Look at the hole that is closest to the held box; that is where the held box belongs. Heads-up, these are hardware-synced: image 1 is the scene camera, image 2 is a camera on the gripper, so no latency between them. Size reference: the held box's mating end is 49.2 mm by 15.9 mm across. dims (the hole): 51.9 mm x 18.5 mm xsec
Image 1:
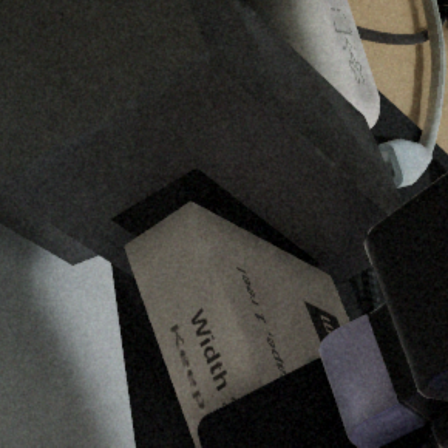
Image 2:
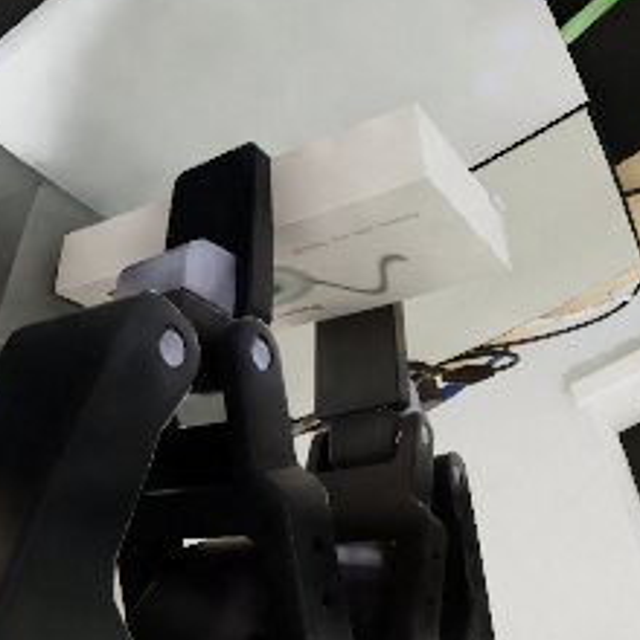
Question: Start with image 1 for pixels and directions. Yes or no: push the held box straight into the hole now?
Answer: No. Twist the held box 6 degrees clockwise, as seen from its tail end. Shift the held box 2.8 mm toward the viewer. Then push it straight in.
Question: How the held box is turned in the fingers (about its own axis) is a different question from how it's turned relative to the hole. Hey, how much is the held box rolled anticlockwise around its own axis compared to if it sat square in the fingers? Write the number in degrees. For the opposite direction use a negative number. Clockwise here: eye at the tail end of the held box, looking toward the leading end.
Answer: 6
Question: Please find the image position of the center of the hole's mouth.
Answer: (221, 243)
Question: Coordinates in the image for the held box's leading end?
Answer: (231, 260)
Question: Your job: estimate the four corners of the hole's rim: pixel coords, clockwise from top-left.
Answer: (110, 219), (196, 167), (321, 264), (243, 309)
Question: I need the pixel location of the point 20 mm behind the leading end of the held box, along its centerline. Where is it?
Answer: (265, 349)
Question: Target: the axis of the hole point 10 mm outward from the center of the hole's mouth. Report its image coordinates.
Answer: (237, 286)
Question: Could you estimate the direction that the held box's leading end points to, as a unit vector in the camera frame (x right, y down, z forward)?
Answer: [-0.33, -0.78, 0.53]
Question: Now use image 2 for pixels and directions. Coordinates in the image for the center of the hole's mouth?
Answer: (129, 303)
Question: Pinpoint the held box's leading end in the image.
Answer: (129, 296)
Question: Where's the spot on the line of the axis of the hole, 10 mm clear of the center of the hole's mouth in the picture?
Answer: (156, 297)
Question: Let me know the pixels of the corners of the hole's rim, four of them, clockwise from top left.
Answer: (66, 228), (195, 311), (187, 368), (49, 292)
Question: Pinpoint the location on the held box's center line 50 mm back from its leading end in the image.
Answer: (288, 253)
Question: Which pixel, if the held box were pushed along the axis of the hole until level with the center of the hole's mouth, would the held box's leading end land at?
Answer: (122, 298)
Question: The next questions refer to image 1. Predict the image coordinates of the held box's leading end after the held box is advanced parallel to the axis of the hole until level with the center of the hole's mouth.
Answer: (227, 248)
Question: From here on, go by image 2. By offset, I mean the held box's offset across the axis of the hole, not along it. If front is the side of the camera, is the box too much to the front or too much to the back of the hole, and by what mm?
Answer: Too much to the front, 2.2 mm.
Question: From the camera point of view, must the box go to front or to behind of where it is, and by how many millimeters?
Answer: To behind, 2.2 mm
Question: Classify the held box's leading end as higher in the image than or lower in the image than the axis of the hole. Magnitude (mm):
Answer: higher, 1.9 mm
